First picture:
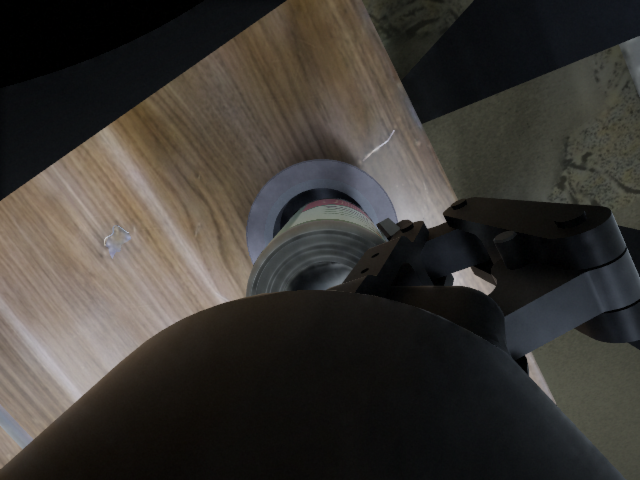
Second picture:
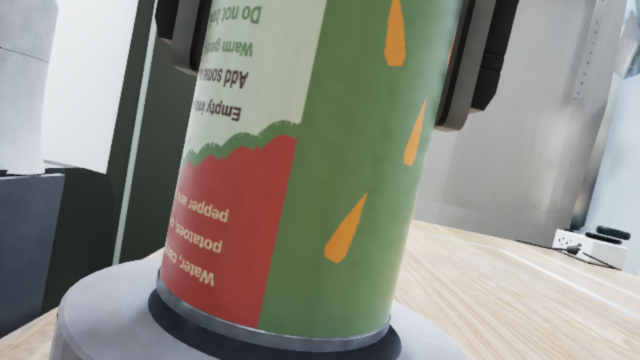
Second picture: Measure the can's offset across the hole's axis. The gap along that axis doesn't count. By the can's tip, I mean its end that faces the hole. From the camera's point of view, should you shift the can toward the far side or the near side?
The near side
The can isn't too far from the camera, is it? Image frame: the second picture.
Yes, it is.
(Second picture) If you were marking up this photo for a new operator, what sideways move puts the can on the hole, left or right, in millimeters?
Right, 1.8 mm
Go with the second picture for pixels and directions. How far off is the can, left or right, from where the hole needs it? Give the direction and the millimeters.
1.8 mm left
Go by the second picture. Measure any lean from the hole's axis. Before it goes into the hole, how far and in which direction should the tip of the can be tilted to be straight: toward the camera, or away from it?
2° toward the camera
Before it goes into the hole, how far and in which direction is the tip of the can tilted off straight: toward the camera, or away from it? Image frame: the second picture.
2° away from the camera
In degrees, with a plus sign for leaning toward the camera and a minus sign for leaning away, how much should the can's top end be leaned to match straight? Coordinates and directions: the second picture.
-2°
